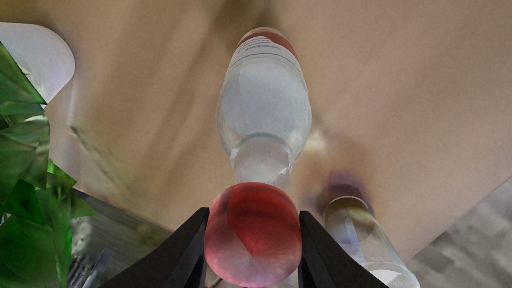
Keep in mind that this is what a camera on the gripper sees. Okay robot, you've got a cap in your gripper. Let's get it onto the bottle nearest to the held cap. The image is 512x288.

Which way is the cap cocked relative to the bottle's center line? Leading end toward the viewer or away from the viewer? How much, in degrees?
Away, 1 degree

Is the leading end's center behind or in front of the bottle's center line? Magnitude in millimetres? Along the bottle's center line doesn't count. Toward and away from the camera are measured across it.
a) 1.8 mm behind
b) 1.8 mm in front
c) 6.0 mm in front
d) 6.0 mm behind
c

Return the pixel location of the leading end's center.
(254, 219)

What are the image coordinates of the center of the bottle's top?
(261, 178)

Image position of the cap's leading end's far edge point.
(253, 251)

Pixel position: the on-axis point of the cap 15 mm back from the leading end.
(253, 251)

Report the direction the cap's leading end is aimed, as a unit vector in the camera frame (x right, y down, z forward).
[0.02, -0.48, 0.88]

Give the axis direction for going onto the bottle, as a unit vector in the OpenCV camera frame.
[0.03, -0.49, 0.87]

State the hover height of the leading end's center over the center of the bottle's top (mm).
33.7 mm

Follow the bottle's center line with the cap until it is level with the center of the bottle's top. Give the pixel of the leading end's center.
(256, 167)
